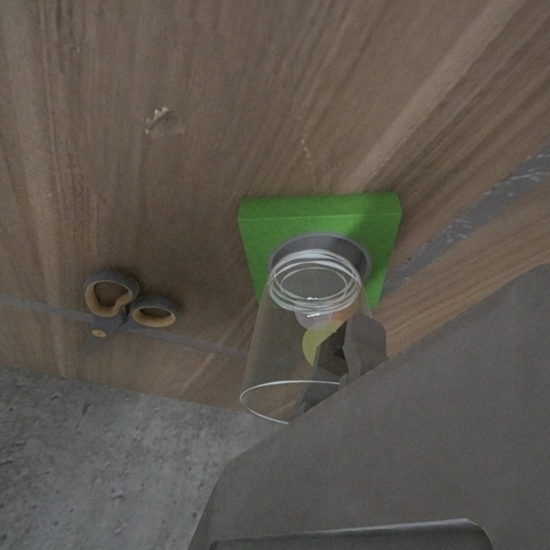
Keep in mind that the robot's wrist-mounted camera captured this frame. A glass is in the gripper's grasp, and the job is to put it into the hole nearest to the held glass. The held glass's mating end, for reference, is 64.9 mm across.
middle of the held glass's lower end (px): (313, 274)
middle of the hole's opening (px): (318, 269)
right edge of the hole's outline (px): (367, 268)
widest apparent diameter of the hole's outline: 96 px
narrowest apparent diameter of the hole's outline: 62 px
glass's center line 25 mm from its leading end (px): (313, 304)
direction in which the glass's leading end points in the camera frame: [0.08, -0.78, 0.62]
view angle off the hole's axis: 50°
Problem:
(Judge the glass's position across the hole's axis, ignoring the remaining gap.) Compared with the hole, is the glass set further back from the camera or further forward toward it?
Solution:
Further back
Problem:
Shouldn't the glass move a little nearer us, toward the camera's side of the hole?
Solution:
Yes
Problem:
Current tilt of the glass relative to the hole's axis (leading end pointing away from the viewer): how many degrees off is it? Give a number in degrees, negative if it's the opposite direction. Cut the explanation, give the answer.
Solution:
0
